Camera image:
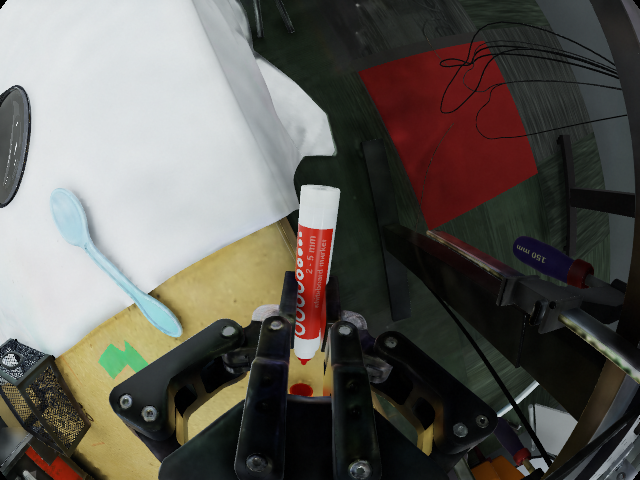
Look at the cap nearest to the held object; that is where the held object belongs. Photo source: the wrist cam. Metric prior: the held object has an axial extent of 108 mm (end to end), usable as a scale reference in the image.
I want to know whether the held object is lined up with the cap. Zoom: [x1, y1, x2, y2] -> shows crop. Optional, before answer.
[240, 310, 360, 430]
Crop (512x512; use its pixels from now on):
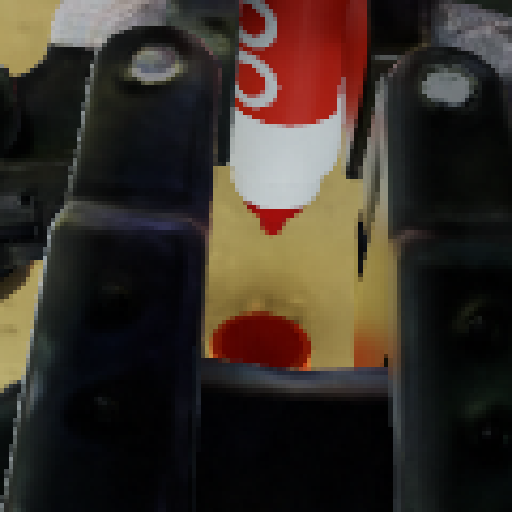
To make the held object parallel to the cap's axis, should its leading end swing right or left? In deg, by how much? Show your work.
Leading end at (271, 228)
30 mm back along its center line: (286, 70)
If it were straight, that would be at (284, 55)
The difference has a component of 3.1 px right
At about 7.43 px/mm, that's 3.1 / 7.43 = 0.4 mm
Its back end leans asin(0.4 / 30) = 1° that way, so its leading end points left
=> Right, 1 degree
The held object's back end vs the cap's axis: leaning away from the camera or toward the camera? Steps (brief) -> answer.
Leading end at (271, 228)
30 mm back along its center line: (286, 70)
If it were straight, that would be at (284, 55)
The difference has a component of 13.8 px toward the camera
At about 3.54 px/mm, that's 13.8 / 3.54 = 3.9 mm
Its back end leans asin(3.9 / 30) = 7° that way, so its leading end points away from the camera
=> Toward
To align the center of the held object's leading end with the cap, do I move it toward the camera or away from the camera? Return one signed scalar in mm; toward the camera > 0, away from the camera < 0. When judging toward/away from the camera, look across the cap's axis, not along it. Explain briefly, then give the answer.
Leading end at (271, 228), cap at (261, 343)
Gap along the axis ≈ 27.7 mm
Pushed straight in, it lands at (262, 359)
Its miss has a component of 16.0 px toward the camera
Scale that way ≈ 4.05 px/mm
Offset = 16.0 / 4.05 = 4.0 mm
=> -4.0
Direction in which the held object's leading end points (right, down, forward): [-0.10, 0.94, 0.32]
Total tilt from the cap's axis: 8 degrees
